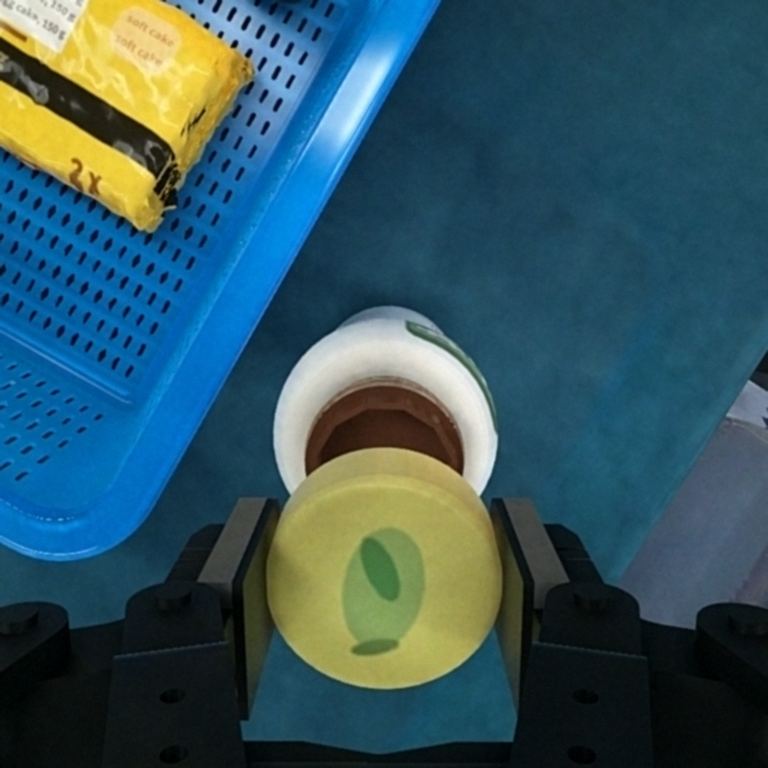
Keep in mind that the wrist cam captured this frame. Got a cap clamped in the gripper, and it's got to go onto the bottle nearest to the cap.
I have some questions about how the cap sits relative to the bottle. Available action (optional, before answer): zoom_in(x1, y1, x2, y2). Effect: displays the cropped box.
zoom_in(230, 240, 700, 710)
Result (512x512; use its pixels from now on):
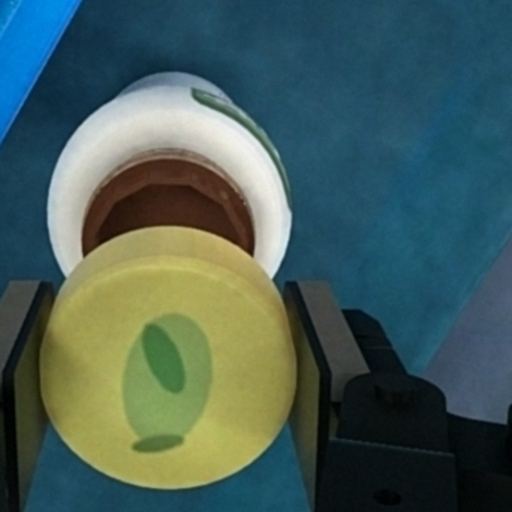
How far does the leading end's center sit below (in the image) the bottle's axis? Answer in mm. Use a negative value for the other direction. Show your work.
Leading end at (169, 334), bottle at (167, 256)
Gap along the axis ≈ 38.3 mm
Pushed straight on, it lands at (170, 277)
Its miss has a component of 21.3 px toward the bottom of the picture
Scale that way ≈ 4.7 px/mm
Offset = 21.3 / 4.7 = 4.5 mm
Final answer: 4.5
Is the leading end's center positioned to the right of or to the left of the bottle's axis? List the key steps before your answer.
Leading end at (169, 334), bottle at (167, 256)
Gap along the axis ≈ 38.3 mm
Pushed straight on, it lands at (170, 277)
Its miss has a component of 3.0 px to the right
Scale that way ≈ 4.8 px/mm
Offset = 3.0 / 4.8 = 0.6 mm
Final answer: Right
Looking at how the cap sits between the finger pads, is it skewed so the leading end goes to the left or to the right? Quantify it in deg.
1 degree right
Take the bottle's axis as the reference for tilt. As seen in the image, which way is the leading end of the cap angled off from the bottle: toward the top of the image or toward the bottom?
top
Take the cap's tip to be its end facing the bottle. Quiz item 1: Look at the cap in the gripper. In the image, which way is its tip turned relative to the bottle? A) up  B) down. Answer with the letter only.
A
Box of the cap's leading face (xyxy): [51, 223, 287, 437]
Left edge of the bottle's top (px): (86, 256)
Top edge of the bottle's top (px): (167, 175)
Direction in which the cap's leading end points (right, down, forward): [0.02, -0.28, 0.96]
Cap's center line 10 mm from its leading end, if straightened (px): (168, 354)
